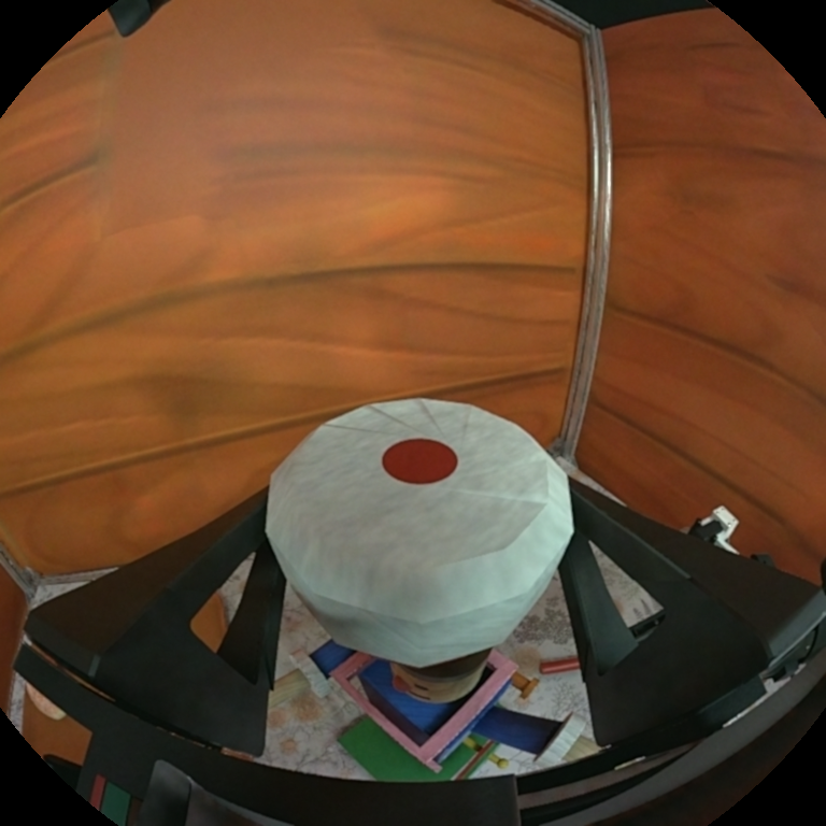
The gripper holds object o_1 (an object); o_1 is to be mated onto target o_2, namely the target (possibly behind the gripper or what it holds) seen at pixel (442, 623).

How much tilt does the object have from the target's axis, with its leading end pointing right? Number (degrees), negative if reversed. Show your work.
Leading end at [418, 593]
50 mm back along its center line: [419, 490]
If it were straight, that would be at [418, 487]
The difference has a component of 1.5 px right
At about 3.95 px/mm, that's 1.5 / 3.95 = 0.4 mm
Its tail end leans asin(0.4 / 50) = 0° that way
Answer: 0
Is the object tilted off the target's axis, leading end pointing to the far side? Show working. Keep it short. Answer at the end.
If it were straight, the object would be seen about 32° from end-on
It's seen about 31° from end-on
Its tail end leans 32 - 31 = 1° to the near side, so its leading end points to the far side
Answer: Yes
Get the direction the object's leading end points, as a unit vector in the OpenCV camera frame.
[0.00, 0.87, 0.49]
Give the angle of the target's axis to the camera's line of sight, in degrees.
28°
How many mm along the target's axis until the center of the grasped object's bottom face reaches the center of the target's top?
24.4 mm
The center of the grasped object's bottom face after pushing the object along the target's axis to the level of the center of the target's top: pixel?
[418, 624]
